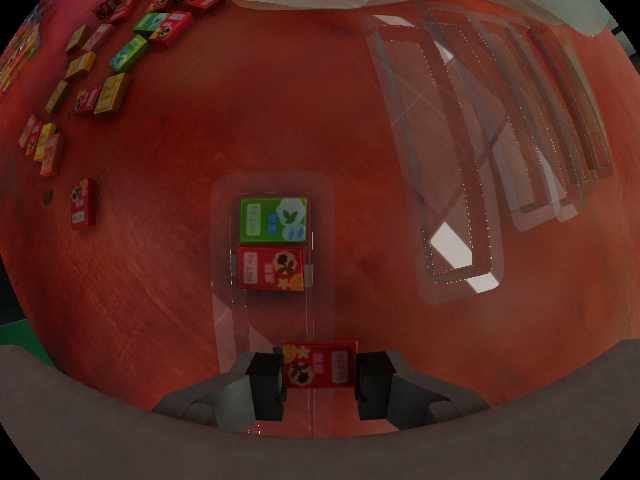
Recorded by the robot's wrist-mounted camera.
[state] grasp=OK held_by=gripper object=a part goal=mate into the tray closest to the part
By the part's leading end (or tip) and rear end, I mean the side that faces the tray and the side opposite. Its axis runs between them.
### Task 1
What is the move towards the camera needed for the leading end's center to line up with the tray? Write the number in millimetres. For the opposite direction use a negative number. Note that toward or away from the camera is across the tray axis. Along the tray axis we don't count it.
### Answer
-3.5
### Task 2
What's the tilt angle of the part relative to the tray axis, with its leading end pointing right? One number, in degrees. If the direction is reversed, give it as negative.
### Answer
2
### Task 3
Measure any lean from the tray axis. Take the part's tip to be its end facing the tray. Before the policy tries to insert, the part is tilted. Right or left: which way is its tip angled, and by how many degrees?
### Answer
Right, 2 degrees
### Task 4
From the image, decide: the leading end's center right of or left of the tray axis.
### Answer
Right
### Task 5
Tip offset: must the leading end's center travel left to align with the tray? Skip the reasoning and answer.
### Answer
Yes
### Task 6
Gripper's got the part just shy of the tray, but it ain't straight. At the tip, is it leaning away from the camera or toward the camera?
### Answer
Away
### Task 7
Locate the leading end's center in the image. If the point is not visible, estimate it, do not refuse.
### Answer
x=321, y=362
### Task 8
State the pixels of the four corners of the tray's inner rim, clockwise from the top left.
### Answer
x=231, y=194, x=311, y=192, x=314, y=462, x=254, y=459
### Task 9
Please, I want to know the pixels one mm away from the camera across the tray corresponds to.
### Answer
2.3
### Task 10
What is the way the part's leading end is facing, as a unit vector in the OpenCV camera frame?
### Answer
[-0.01, 0.17, 0.99]
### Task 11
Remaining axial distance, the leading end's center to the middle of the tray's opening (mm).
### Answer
5.4 mm
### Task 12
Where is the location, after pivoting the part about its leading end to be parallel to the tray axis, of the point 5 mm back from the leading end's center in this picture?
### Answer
x=322, y=369
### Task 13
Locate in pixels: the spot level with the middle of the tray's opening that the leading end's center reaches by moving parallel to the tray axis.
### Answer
x=321, y=355
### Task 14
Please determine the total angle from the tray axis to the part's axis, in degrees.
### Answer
10 degrees
